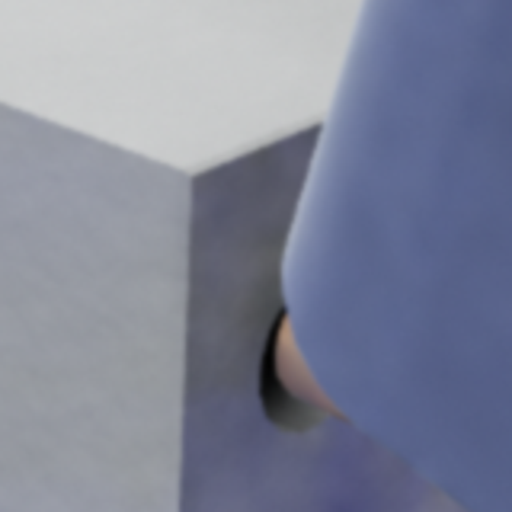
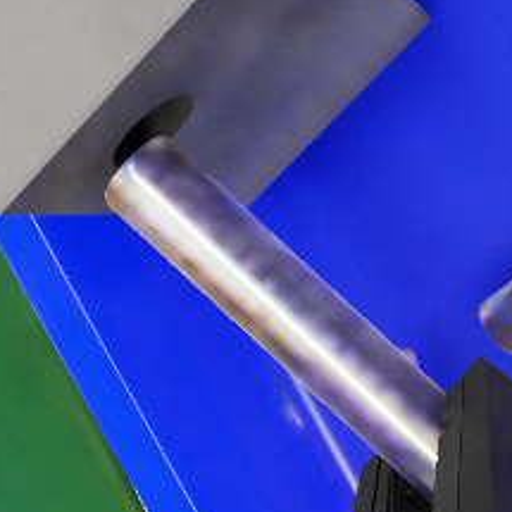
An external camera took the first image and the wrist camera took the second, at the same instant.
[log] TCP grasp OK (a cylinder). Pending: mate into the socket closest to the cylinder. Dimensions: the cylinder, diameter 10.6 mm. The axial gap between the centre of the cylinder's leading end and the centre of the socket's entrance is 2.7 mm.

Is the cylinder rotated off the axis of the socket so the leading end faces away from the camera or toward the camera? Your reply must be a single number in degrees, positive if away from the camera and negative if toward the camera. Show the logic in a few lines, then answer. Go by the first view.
Leading end at (317, 322)
10 mm back along its center line: (434, 377)
If it were straight, that would be at (430, 366)
The difference has a component of 8.7 px away from the camera
At about 7.63 px/mm, that's 8.7 / 7.63 = 1.1 mm
Its tail end leans asin(1.1 / 10) = 6° that way, so its leading end points toward the camera
Answer: -6
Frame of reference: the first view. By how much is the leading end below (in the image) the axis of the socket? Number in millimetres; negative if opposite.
-1.8
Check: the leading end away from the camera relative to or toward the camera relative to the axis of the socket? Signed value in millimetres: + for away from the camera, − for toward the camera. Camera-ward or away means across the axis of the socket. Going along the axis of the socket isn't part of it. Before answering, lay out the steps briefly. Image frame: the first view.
The first view: leading end at (317, 322), socket at (316, 349)
The second view: leading end at (134, 167), socket at (153, 131)
Let g be the gap along the axis, d the offset away from the first view's camera, and s the offset downward in the first view
s ≈ -1.8 mm
In the first view it looks -0.6 mm out along the axis: 0.83 g + 0.55 d = -0.6
In the second view it looks -4.6 mm across the axis (right is positive): 0.96 d - 0.27 s = -4.6
Solving: g = 2.8 mm, d = -5.3 mm
Answer: -5.3
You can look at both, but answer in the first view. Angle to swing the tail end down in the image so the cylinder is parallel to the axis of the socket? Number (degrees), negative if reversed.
-4
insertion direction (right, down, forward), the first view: [-0.77, -0.33, 0.55]
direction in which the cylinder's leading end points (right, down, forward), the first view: [-0.80, -0.40, 0.44]
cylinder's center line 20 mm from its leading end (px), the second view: (258, 281)
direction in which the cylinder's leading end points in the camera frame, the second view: [-0.74, -0.68, -0.02]
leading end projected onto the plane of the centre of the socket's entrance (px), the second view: (119, 150)
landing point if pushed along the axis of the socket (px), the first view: (287, 310)
